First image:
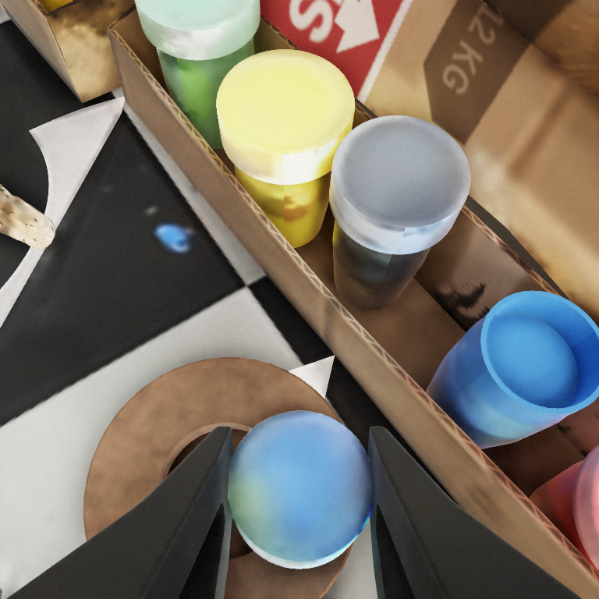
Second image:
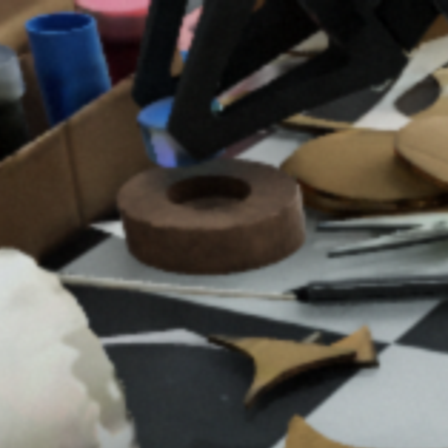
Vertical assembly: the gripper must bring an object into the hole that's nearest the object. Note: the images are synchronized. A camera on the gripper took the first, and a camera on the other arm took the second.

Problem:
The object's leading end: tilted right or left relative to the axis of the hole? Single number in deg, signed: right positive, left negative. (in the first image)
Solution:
-0.2
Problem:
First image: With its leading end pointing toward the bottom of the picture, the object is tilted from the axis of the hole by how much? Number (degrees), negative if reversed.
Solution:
5.9
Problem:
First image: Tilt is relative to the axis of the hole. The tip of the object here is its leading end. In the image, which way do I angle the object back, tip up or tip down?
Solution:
Tip up
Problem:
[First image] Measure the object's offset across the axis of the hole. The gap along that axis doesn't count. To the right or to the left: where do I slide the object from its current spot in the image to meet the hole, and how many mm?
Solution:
To the left, 16.8 mm
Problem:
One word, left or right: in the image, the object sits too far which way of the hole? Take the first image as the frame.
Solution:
right
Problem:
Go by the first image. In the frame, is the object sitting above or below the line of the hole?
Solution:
Below
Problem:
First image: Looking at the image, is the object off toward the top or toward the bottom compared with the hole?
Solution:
It's off toward the bottom of the image.
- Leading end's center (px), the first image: (299, 493)
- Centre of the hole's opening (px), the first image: (223, 488)
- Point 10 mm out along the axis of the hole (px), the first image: (218, 483)
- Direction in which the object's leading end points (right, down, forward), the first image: [-0.03, 0.50, 0.87]
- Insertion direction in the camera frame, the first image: [-0.02, 0.41, 0.91]
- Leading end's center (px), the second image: (189, 148)
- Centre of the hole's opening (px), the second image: (208, 191)
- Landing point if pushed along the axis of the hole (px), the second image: (194, 174)
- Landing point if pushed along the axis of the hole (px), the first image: (298, 497)
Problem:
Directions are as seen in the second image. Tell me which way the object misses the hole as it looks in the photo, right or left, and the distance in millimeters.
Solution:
Left, 3.7 millimeters
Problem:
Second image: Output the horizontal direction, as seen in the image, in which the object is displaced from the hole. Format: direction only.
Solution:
left
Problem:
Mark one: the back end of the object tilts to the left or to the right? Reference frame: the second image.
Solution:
left
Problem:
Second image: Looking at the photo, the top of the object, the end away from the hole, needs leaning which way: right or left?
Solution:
right
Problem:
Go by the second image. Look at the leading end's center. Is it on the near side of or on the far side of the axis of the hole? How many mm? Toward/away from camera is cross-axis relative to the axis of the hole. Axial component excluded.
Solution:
16.4 mm to the far side
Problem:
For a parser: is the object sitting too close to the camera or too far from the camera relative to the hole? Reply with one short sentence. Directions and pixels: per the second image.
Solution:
It is too far from the camera.
